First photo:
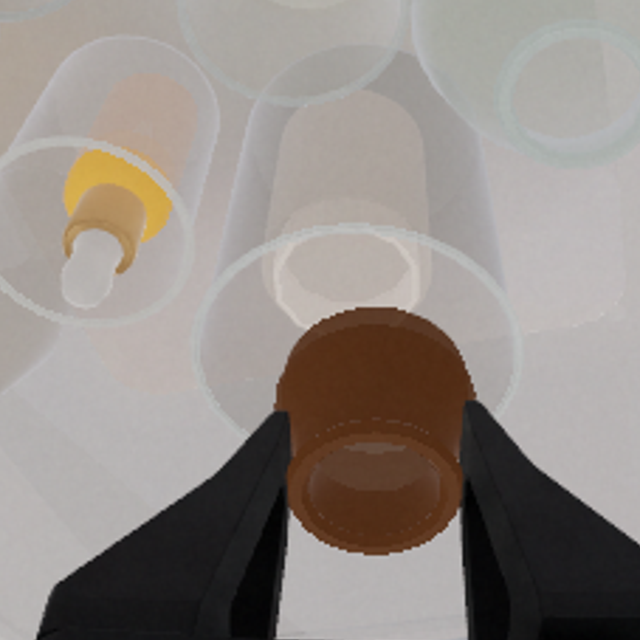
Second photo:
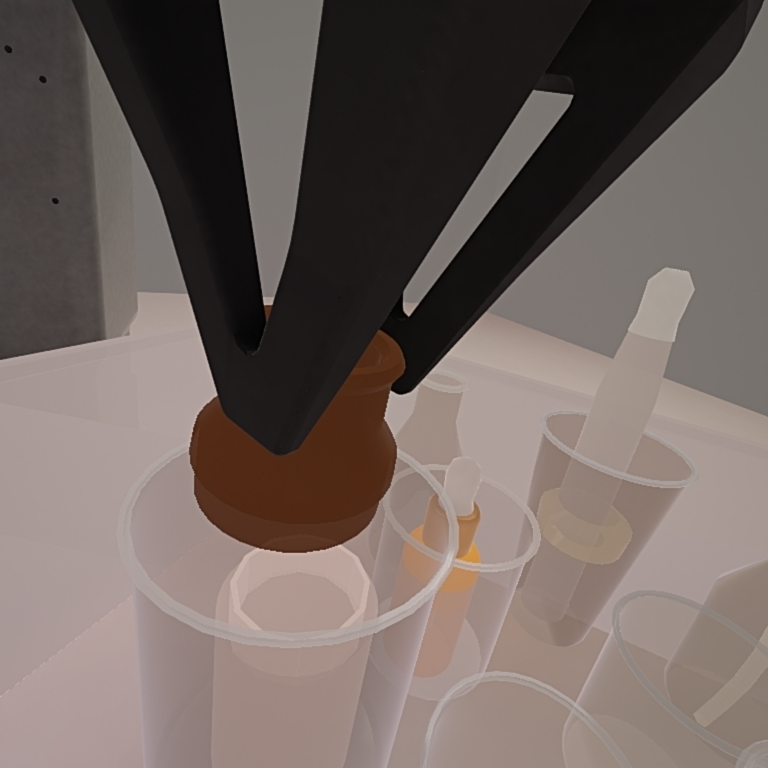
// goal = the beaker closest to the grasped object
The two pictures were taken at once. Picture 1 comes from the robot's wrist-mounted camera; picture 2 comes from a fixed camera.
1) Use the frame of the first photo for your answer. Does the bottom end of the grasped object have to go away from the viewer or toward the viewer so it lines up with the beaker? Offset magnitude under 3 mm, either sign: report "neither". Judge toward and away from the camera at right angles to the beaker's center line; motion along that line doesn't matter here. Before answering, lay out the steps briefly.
The first photo: leading end at (375, 384), beaker at (356, 366)
The second photo: leading end at (291, 481), beaker at (302, 494)
Let g be the gap along the axis, d the offset away from the first photo's camera, and s the offset to the right in the first photo
s ≈ 4.1 mm
In the first photo it looks 3.6 mm out along the axis: 0.67 g + 0.74 d - 0.01 s = 3.6
In the second photo it looks -2.7 mm across the axis (right is positive): -0.71 d - 0.7 s = -2.7
Solving: g = 5.7 mm, d = -0.2 mm
Final answer: neither
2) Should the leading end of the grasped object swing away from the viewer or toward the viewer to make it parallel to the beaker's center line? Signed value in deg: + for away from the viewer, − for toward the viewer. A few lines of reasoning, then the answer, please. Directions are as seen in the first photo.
Leading end at (375, 384)
30 mm back along its center line: (374, 482)
If it were straight, that would be at (373, 493)
The difference has a component of 10.4 px toward the viewer
At about 3.48 px/mm, that's 10.4 / 3.48 = 3.0 mm
Its tail end leans asin(3.0 / 30) = 6° that way, so its leading end points away from the viewer
Final answer: -6
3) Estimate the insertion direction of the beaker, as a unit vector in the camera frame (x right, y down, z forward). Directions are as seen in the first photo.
[0.07, -0.73, 0.68]
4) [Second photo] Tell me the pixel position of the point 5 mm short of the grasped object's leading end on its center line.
(295, 462)
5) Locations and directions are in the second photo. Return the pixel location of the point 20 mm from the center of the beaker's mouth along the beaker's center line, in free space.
(312, 416)
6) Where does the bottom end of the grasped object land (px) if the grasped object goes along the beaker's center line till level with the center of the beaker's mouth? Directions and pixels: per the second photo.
(289, 502)
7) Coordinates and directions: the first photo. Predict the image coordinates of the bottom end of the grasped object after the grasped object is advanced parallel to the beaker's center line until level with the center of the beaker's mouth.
(375, 366)
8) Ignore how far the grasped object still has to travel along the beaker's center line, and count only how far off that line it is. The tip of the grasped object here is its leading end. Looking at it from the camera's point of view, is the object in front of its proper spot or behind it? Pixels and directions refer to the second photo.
front
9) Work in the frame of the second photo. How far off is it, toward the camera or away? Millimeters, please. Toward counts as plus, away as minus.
+3.0 mm
